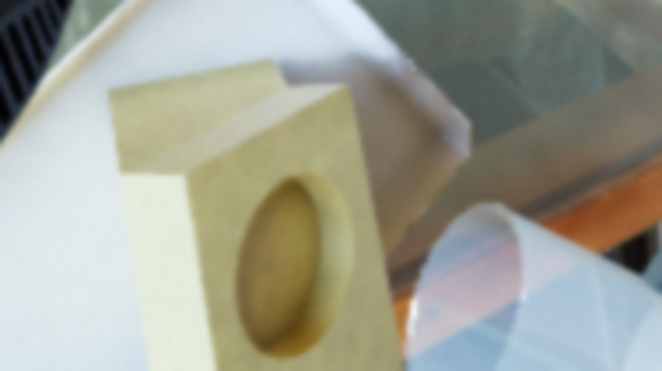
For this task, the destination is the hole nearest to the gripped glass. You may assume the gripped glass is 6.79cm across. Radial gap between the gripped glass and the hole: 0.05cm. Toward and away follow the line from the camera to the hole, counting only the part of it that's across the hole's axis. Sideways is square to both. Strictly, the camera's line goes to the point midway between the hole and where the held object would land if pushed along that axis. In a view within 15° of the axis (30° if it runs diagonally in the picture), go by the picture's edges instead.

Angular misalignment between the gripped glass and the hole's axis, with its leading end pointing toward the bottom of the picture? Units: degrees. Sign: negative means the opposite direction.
-13

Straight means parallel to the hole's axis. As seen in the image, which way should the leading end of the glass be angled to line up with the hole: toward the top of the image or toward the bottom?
bottom

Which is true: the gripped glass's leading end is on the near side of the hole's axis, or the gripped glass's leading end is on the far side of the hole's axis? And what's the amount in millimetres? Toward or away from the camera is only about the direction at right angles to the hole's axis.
7 mm to the near side
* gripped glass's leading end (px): (468, 304)
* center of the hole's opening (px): (298, 261)
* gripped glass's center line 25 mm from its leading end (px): (519, 328)
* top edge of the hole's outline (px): (313, 173)
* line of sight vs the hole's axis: 42°
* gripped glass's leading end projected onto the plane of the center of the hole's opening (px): (281, 285)
